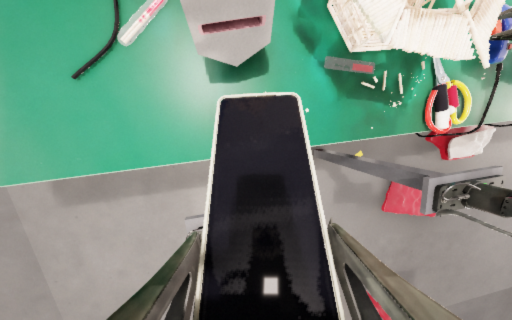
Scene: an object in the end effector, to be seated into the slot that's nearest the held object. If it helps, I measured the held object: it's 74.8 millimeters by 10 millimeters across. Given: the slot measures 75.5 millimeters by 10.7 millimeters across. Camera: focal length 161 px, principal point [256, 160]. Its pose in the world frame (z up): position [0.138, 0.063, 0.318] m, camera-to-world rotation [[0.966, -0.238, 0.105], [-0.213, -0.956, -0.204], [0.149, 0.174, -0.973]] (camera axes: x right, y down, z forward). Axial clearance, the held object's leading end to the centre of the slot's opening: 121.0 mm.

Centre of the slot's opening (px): [232, 25]
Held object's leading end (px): [258, 96]
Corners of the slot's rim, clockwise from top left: [200, 24], [262, 15], [262, 25], [203, 34]
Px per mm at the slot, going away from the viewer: 0.9
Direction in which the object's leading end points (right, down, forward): [-0.02, -0.90, 0.44]
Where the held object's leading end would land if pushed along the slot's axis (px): [230, 12]
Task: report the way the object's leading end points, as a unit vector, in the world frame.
[0.24, 0.77, -0.59]
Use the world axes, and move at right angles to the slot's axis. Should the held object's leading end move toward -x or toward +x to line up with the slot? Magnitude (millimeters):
+x, 0.9 mm
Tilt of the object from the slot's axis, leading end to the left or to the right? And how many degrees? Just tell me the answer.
Right, 11 degrees
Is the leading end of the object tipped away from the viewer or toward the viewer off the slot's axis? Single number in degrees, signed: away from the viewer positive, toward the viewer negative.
11
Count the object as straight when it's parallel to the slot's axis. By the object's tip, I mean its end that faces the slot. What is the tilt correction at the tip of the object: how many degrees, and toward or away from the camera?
11° toward the camera
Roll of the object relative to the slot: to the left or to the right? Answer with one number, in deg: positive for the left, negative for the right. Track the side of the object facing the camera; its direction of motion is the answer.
3
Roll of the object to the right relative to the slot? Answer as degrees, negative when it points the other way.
-3
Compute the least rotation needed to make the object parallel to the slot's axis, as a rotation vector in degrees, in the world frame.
[8, 7, 12]
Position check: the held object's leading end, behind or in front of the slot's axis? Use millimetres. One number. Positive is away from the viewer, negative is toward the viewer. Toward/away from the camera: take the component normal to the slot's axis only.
-13.3
